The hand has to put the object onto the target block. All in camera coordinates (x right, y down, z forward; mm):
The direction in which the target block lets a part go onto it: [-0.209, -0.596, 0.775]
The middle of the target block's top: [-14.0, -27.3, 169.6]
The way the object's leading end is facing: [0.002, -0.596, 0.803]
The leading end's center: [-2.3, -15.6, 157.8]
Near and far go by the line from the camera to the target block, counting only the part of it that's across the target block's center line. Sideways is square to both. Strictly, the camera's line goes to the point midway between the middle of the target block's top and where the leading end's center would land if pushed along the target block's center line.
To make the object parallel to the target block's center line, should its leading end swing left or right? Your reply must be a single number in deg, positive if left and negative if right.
+11.5
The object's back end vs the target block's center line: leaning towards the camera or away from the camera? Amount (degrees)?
4.1 degrees towards
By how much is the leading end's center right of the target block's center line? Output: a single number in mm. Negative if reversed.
+7.2
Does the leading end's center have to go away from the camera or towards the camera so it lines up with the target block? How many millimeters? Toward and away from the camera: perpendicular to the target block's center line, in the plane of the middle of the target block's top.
4.0 mm towards
